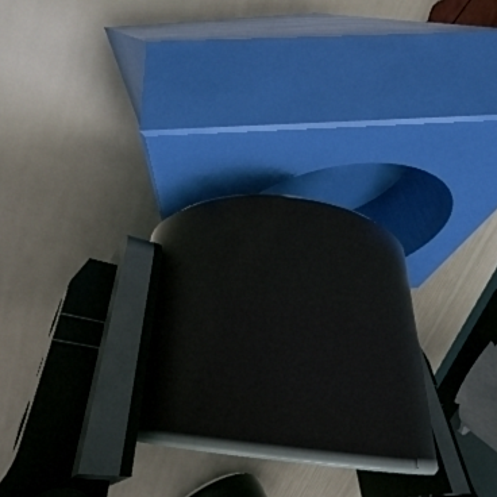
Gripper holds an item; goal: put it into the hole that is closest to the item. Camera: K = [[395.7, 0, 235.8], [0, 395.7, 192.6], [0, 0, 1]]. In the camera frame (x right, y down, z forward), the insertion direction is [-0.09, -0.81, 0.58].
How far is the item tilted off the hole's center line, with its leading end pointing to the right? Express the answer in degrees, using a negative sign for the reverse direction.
11
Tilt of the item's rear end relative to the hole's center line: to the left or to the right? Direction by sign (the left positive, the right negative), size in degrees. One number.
11
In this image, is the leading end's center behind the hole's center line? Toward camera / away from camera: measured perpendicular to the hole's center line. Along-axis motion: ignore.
No
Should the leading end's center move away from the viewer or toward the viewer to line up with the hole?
Away
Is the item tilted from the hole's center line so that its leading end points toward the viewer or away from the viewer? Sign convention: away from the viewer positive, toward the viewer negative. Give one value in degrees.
-2
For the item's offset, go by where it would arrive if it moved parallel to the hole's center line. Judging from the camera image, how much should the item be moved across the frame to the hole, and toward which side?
15.0 mm toward the right
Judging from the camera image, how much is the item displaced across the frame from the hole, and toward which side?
15.0 mm toward the left
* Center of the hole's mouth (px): [331, 237]
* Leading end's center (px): [273, 251]
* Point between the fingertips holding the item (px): [263, 303]
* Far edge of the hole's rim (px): [335, 280]
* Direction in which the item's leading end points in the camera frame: [0.10, -0.85, 0.52]
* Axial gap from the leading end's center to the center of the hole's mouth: 7.3 mm
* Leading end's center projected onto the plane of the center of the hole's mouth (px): [269, 225]
